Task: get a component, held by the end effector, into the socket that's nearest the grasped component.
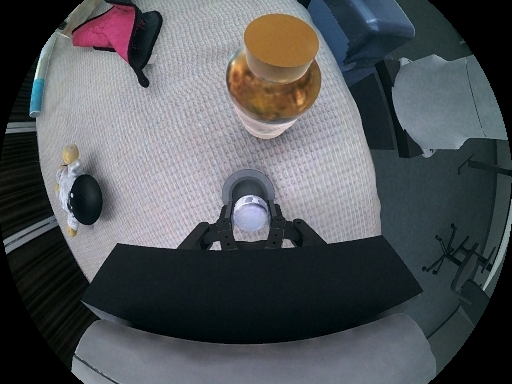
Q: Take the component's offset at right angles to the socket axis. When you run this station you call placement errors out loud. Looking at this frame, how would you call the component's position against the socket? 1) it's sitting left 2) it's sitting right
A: 2
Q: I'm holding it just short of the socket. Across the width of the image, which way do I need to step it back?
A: To the left.
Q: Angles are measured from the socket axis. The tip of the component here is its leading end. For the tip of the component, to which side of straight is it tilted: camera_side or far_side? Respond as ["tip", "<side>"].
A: ["tip", "camera_side"]
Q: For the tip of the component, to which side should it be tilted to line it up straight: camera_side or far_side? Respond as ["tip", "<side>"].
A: ["tip", "far_side"]
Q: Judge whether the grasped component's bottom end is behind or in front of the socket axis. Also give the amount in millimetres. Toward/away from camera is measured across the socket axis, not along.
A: behind, 12.5 mm
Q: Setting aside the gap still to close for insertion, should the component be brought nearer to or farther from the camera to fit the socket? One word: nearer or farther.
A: nearer
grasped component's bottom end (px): (251, 210)
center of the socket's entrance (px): (248, 195)
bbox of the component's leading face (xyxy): [234, 195, 267, 223]
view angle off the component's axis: 31 degrees
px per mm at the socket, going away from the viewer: 0.8
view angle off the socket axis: 14 degrees
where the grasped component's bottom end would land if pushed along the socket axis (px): (251, 205)
